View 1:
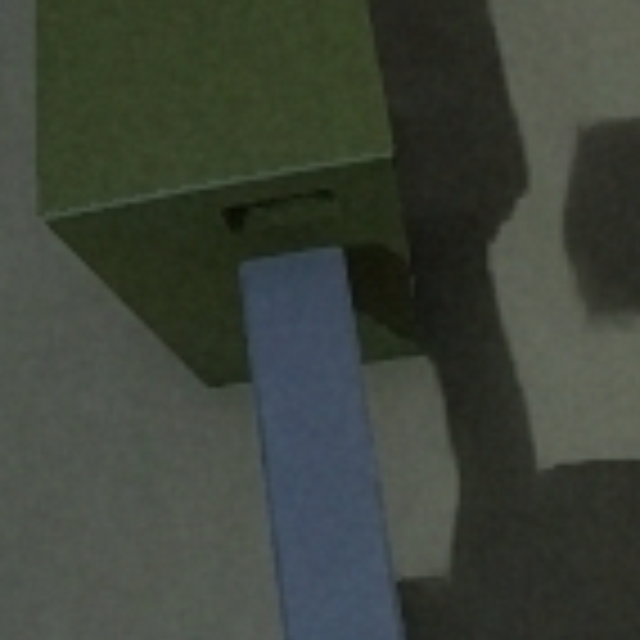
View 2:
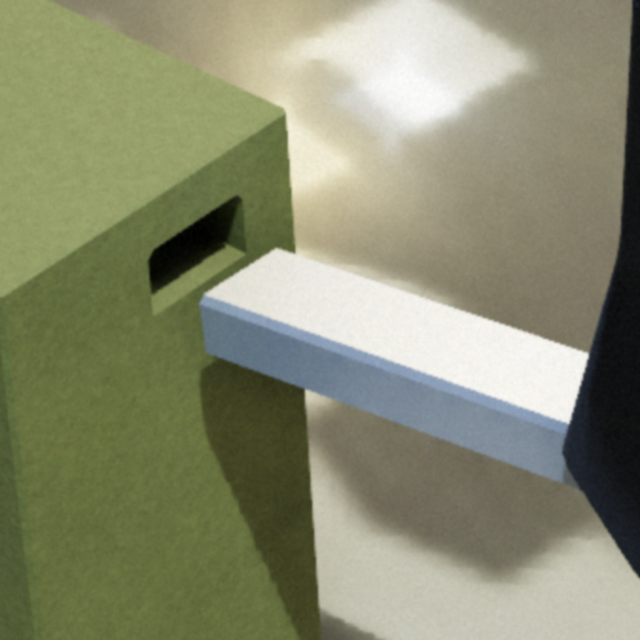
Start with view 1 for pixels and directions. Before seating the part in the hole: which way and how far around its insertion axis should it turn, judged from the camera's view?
counterclockwise 3°
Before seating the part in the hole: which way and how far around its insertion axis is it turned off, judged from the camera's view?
clockwise 3°
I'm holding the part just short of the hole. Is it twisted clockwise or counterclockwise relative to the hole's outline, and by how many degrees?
Clockwise, 3 degrees.
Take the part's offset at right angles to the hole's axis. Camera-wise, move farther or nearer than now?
Nearer
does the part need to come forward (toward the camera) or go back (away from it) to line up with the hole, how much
forward, 2.8 mm
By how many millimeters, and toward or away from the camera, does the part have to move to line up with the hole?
2.8 mm toward the camera.
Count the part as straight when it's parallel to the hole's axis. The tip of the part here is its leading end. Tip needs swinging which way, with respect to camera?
Toward the camera.
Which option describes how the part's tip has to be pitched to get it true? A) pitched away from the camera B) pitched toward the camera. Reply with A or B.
B
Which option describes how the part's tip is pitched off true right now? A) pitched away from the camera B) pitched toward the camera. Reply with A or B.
A
